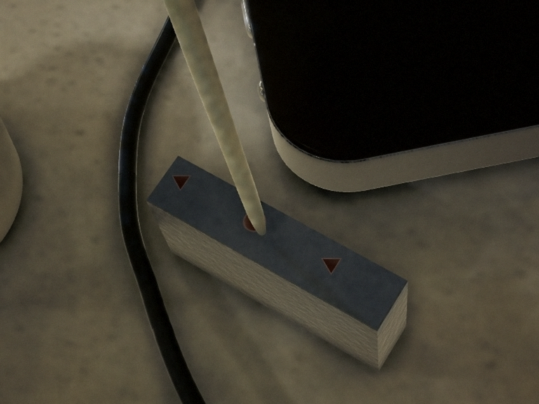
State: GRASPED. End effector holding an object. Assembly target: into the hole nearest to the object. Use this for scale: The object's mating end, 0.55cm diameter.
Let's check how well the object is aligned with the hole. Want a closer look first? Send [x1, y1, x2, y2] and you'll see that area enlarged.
[210, 190, 310, 290]
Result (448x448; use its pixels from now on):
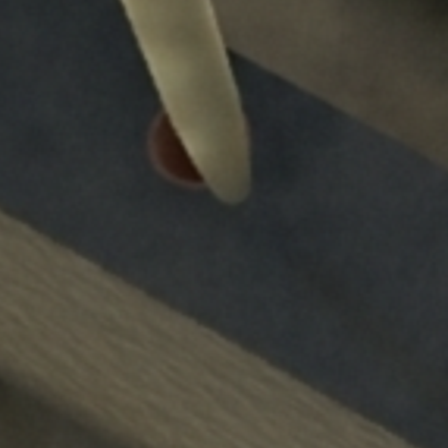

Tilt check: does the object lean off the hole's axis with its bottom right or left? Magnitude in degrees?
right, 1.5 degrees

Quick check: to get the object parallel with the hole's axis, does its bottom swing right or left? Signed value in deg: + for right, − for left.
-1.5

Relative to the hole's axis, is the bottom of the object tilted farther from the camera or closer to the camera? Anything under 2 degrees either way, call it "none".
none

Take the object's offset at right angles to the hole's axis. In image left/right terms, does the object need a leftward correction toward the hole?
Yes

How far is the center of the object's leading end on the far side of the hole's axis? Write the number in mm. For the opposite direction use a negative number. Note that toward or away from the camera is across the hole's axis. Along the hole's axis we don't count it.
-6.1

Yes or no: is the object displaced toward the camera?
Yes

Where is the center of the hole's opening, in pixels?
(198, 139)

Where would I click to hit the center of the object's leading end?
(234, 191)

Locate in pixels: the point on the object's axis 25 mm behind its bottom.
(185, 52)

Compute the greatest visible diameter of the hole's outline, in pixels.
91 px

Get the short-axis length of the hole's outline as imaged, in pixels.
83 px

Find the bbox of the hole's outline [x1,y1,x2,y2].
[154, 98, 243, 181]

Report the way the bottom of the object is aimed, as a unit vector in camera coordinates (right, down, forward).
[0.13, 0.41, 0.90]

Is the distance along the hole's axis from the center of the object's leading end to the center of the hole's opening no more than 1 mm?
no

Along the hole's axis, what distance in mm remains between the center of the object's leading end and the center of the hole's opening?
3.0 mm

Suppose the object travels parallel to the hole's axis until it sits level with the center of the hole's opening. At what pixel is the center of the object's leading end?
(238, 206)

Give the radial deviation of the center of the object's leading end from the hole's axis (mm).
6.3 mm
